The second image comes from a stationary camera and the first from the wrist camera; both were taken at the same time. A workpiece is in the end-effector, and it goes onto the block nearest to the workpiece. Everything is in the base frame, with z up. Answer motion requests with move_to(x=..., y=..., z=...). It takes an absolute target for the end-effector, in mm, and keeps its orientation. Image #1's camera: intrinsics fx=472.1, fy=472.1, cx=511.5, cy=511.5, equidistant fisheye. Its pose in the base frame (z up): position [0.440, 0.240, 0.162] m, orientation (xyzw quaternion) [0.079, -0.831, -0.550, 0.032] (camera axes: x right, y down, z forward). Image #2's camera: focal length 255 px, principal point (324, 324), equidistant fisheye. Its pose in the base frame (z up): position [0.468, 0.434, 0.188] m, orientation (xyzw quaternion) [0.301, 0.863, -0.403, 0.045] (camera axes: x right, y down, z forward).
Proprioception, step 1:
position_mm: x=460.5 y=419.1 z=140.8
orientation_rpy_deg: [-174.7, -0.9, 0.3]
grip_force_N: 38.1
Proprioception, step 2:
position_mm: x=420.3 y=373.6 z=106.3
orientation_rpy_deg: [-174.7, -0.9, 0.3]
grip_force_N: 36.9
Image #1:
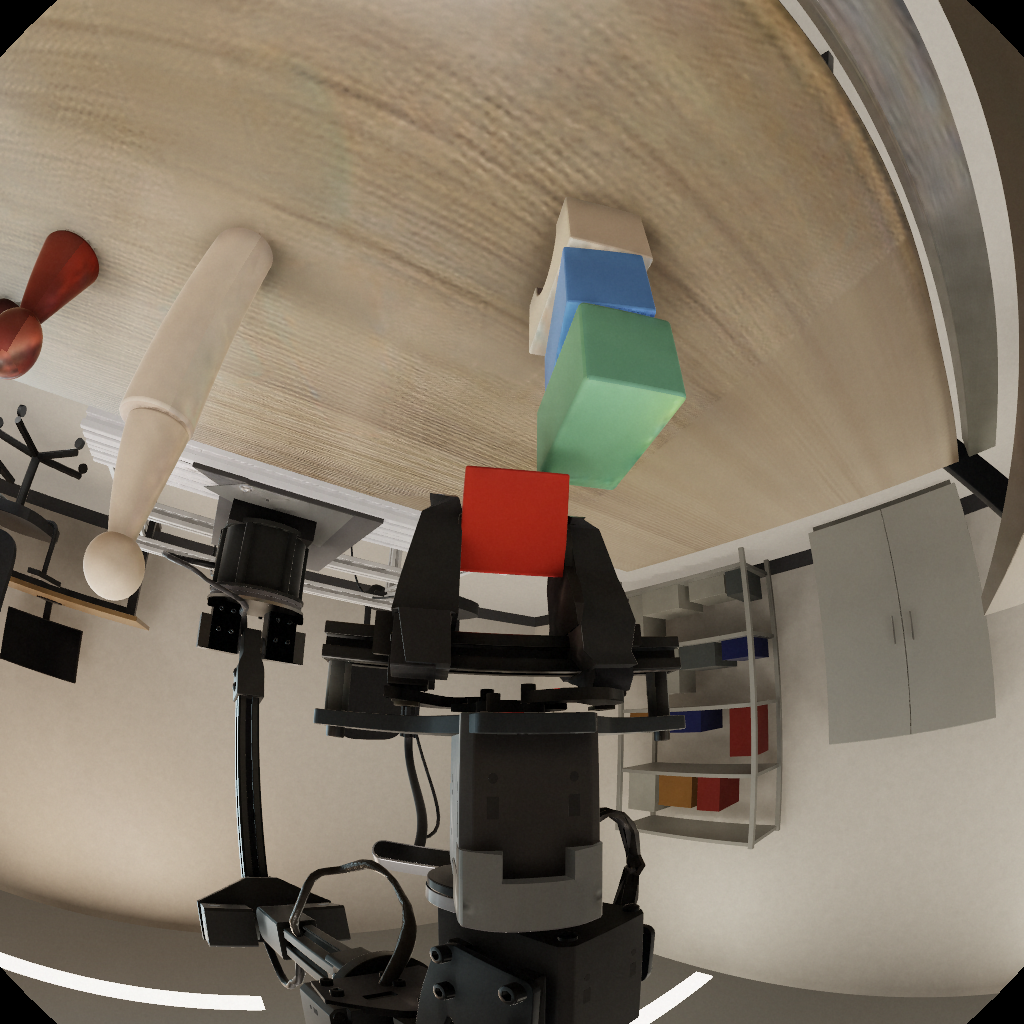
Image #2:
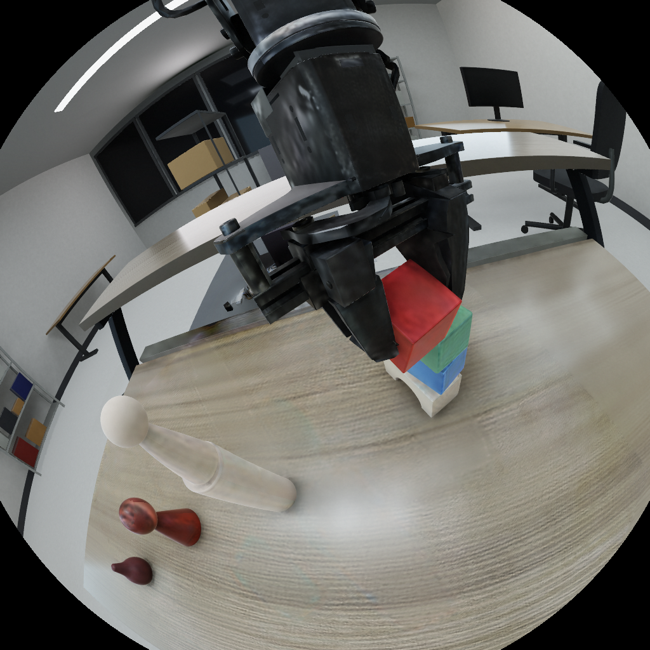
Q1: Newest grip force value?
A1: 36.9 N

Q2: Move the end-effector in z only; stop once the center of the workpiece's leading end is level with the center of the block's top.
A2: move_to(x=420.3, y=373.6, z=100.1)
